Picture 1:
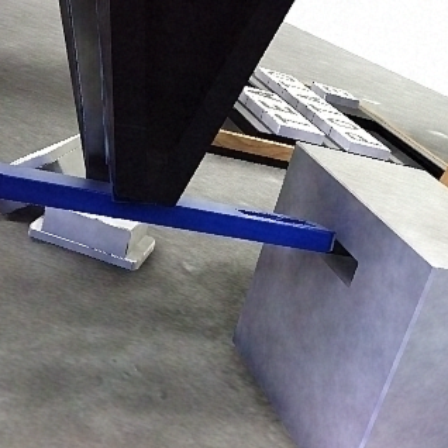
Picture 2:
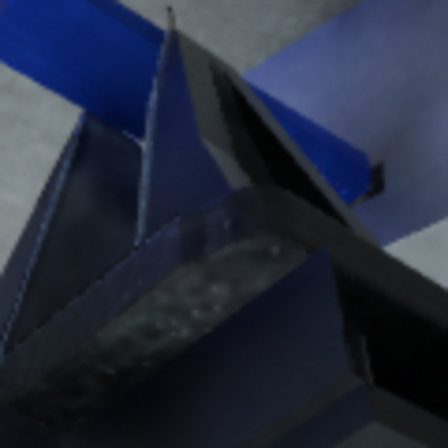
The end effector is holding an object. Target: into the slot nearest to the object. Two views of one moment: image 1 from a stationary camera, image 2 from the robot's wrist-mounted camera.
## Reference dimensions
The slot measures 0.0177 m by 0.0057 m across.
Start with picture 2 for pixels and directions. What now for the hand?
Roll the object 12° clockwise, as seen from its tail end. Shift the object 3.8 mm further from the camera. Then push it straight in.
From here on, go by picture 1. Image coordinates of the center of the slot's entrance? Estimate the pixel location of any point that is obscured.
[335, 256]
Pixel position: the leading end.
[323, 236]
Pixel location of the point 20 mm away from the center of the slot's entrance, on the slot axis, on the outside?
[245, 241]
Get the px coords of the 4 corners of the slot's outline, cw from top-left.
[323, 225], [358, 262], [349, 288], [314, 250]
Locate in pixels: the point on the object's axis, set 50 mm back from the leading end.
[72, 192]
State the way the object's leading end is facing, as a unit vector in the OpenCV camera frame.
[0.86, 0.10, 0.50]
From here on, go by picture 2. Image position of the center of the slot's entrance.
[342, 196]
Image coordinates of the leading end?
[344, 197]
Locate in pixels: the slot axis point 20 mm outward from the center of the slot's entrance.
[253, 146]
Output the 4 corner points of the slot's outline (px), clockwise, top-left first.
[303, 201], [383, 160], [384, 191], [303, 230]
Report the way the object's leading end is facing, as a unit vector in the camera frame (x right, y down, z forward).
[0.69, 0.48, 0.54]
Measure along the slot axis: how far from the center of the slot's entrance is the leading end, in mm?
2.6 mm
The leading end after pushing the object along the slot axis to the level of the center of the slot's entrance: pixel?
[356, 203]
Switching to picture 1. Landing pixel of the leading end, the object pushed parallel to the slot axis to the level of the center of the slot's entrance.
[334, 238]
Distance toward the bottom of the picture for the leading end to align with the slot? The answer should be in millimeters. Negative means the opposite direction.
3.4
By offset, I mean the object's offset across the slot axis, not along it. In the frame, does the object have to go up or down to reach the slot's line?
It has to go down in the frame.
